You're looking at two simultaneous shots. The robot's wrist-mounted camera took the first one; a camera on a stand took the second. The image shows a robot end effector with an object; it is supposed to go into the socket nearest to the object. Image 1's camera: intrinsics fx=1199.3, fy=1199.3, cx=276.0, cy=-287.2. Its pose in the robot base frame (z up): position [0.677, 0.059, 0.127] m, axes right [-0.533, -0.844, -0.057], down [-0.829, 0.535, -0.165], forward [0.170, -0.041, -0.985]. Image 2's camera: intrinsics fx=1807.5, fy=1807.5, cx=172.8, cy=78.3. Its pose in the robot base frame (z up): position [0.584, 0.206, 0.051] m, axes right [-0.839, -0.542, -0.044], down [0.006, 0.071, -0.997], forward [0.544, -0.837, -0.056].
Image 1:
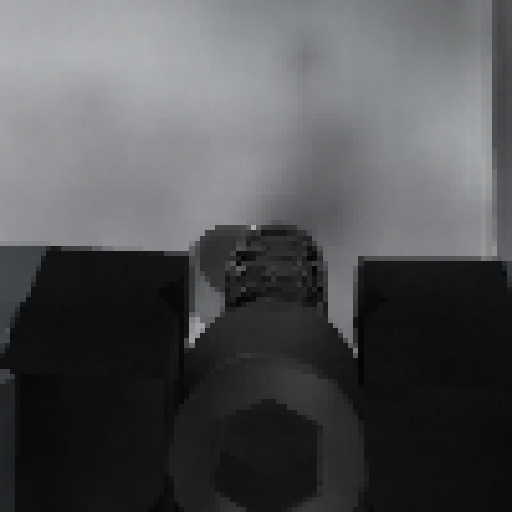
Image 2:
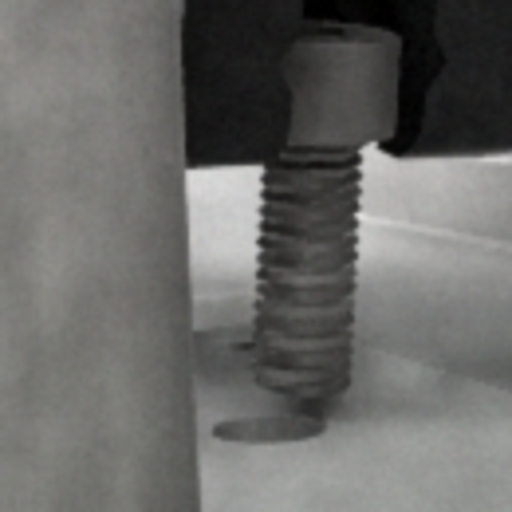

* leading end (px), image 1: [277, 269]
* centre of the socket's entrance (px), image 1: [234, 278]
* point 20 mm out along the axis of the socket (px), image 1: [208, 362]
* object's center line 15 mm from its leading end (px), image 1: [273, 354]
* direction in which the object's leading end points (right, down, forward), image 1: [0.02, 0.05, 1.00]
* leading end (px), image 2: [300, 380]
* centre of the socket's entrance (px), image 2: [268, 427]
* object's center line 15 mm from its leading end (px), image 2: [309, 197]
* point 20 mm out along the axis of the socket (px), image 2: [257, 174]
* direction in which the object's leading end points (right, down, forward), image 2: [-0.04, 0.99, 0.15]
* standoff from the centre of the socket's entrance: 2.9 mm
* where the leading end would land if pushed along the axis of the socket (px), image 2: [301, 416]
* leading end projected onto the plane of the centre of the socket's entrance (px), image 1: [279, 259]
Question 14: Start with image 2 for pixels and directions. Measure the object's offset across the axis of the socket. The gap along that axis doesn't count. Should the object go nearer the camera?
Yes
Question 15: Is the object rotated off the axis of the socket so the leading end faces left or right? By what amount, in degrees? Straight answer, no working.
5.0° left
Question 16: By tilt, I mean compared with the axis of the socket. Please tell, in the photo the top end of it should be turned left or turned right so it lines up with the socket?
left
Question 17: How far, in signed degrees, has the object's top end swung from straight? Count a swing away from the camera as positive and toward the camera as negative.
-5.1°
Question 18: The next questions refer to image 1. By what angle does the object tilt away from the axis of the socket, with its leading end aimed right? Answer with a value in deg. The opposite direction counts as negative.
-3.8
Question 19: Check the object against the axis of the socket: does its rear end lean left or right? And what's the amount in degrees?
3.8° right
